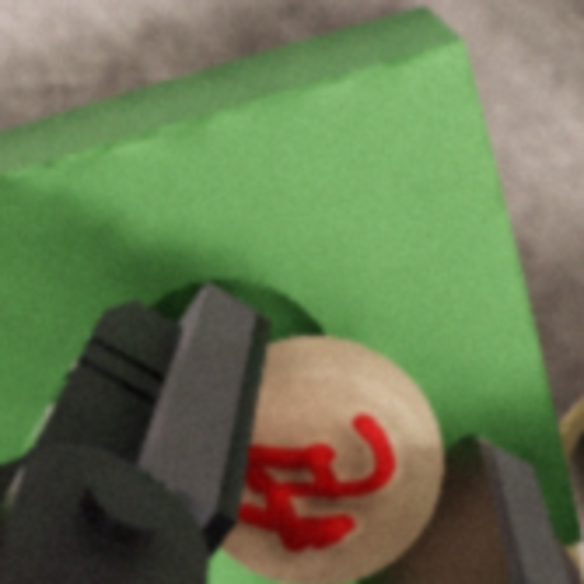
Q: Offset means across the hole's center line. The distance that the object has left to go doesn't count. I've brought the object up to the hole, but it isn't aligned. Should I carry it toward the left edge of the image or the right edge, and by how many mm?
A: The left edge, 9 mm

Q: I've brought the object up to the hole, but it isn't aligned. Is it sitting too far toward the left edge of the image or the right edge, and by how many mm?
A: The right edge, 9 mm

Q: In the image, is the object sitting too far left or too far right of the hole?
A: Right

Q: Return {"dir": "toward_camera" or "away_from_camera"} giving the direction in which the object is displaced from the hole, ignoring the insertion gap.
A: {"dir": "toward_camera"}

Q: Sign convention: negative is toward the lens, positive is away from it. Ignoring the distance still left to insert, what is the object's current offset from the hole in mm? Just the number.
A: -2

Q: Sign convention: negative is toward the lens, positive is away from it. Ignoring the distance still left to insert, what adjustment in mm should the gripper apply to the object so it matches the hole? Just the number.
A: 2
